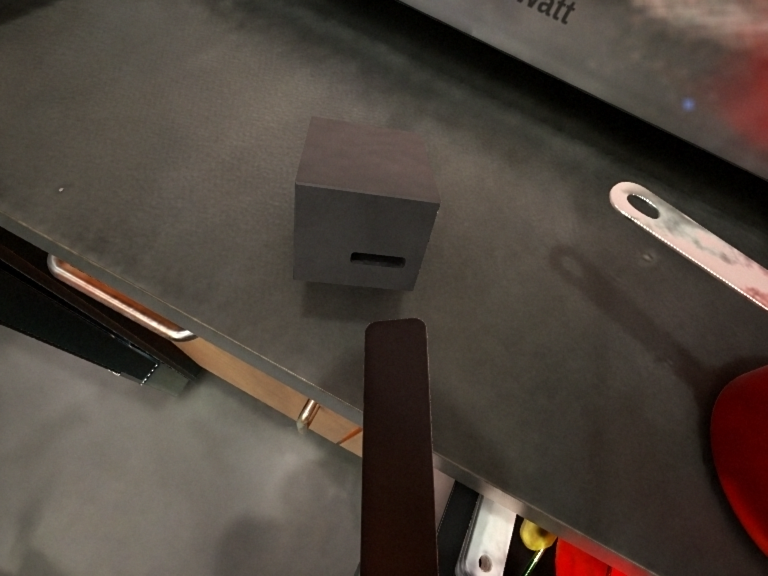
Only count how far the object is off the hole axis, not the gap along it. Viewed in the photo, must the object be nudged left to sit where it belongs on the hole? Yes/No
Yes
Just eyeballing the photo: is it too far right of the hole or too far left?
It's too far right.
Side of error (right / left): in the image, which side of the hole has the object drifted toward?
Right
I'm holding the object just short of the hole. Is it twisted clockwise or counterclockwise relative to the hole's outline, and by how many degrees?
Counterclockwise, 18 degrees.
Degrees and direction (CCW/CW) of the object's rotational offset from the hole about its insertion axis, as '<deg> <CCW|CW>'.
18 CCW
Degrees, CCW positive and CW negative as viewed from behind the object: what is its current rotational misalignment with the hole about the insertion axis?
18°
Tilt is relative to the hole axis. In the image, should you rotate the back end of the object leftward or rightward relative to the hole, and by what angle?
Rightward, 3°
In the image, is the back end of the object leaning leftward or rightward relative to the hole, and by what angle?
Leftward, 3°
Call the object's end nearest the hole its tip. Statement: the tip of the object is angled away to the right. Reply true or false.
true
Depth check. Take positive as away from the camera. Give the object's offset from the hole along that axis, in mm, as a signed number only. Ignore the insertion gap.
-0.8
